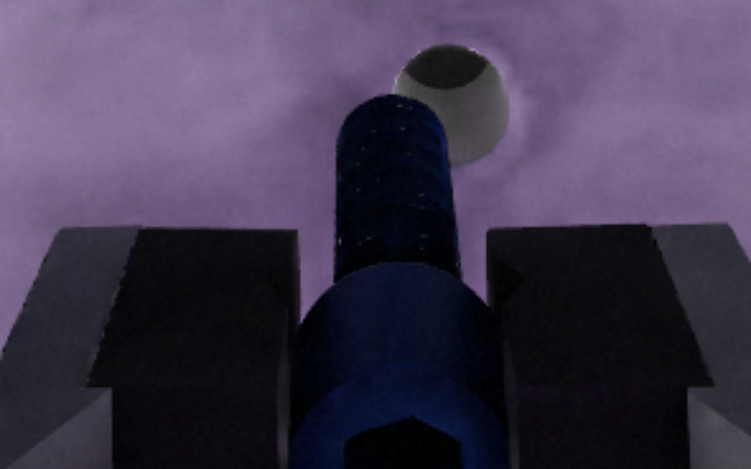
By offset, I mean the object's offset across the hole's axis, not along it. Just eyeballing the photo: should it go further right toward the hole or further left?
It should go further right.
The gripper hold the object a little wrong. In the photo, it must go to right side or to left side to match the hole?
Right side
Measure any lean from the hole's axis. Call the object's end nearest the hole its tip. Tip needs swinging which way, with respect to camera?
Away from the camera.
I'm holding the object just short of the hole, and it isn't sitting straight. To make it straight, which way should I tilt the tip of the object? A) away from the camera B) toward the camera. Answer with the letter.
A
